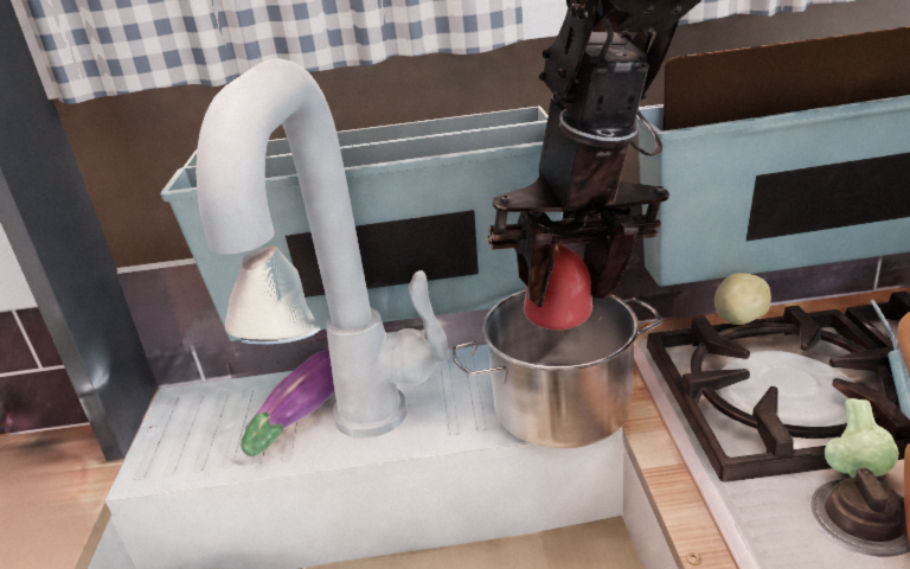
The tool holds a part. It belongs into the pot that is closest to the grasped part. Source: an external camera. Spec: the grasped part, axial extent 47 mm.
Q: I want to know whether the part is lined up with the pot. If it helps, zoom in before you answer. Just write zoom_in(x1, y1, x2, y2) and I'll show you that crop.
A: zoom_in(420, 200, 690, 470)
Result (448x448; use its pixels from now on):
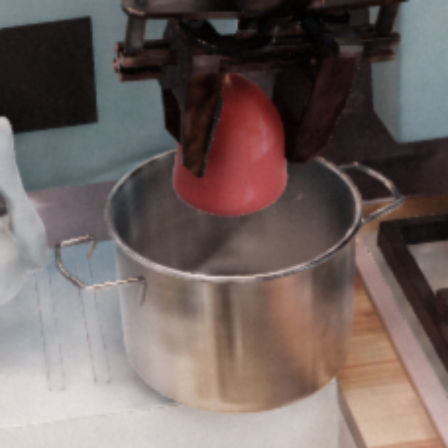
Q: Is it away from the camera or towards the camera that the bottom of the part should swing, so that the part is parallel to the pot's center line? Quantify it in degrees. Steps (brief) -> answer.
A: Bottom at (231, 191)
30 mm back along its center line: (230, 116)
If it were straight, that would be at (229, 119)
The difference has a component of 2.5 px away from the camera
At about 1.34 px/mm, that's 2.5 / 1.34 = 1.9 mm
Its top leans asin(1.9 / 30) = 4° that way, so its bottom points towards the camera
Answer: 4° away
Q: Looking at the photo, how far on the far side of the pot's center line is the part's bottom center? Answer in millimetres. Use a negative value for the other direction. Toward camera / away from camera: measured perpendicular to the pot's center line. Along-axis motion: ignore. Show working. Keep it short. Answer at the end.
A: Bottom at (231, 191), pot at (231, 203)
Gap along the axis ≈ 2.5 mm
Pushed straight in, it lands at (232, 196)
Its miss has a component of 6.5 px away from the camera
Scale that way ≈ 1.46 px/mm
Offset = 6.5 / 1.46 = 4.5 mm
Answer: 4.5
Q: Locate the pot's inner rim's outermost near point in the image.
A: (234, 275)
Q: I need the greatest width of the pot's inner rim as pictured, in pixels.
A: 246
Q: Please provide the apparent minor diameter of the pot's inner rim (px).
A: 131
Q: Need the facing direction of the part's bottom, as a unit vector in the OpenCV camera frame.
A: [0.08, 0.90, 0.43]
